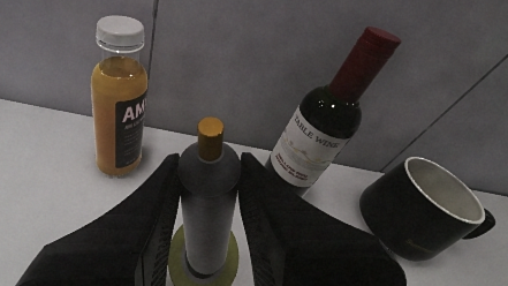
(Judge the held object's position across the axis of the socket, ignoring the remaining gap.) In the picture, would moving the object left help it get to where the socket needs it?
Yes
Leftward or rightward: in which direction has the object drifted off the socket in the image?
Rightward
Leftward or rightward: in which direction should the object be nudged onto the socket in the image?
Leftward
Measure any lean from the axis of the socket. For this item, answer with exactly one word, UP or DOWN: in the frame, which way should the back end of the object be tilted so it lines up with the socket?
DOWN
